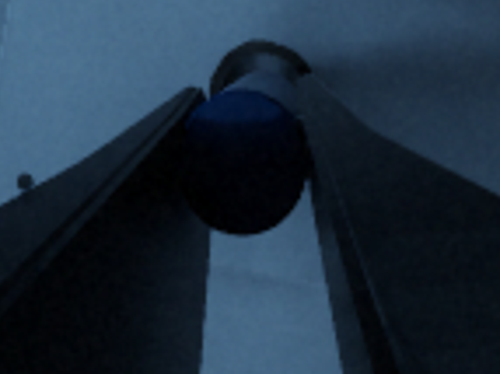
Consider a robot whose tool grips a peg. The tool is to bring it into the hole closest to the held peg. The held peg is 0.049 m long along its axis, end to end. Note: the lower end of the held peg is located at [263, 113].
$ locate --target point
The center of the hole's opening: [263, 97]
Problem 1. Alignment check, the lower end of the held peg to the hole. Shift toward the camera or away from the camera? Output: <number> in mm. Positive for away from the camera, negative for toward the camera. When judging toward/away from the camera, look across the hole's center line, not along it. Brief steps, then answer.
Leading end at [263, 113], hole at [263, 97]
Gap along the axis ≈ 2.2 mm
Pushed straight in, it lands at [264, 109]
Its miss has a component of 12.1 px away from the camera
Scale that way ≈ 5.18 px/mm
Offset = 12.1 / 5.18 = 2.3 mm
So: -2.3
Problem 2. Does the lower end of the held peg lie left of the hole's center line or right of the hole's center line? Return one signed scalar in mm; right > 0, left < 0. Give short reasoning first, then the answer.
Leading end at [263, 113], hole at [263, 97]
Gap along the axis ≈ 2.2 mm
Pushed straight in, it lands at [264, 109]
Its miss has a component of 1.2 px right
Scale that way ≈ 5.02 px/mm
Offset = 1.2 / 5.02 = 0.2 mm
So: 0.2
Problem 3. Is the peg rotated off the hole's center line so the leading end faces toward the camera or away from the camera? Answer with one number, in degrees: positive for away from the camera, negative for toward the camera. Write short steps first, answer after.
Leading end at [263, 113]
30 mm back along its center line: [252, 136]
If it were straight, that would be at [259, 183]
The difference has a component of 44.0 px toward the camera
At about 7.1 px/mm, that's 44.0 / 7.1 = 6.2 mm
Its back end leans asin(6.2 / 30) = 12° that way, so its leading end points away from the camera
So: 12
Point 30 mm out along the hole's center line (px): [259, 160]
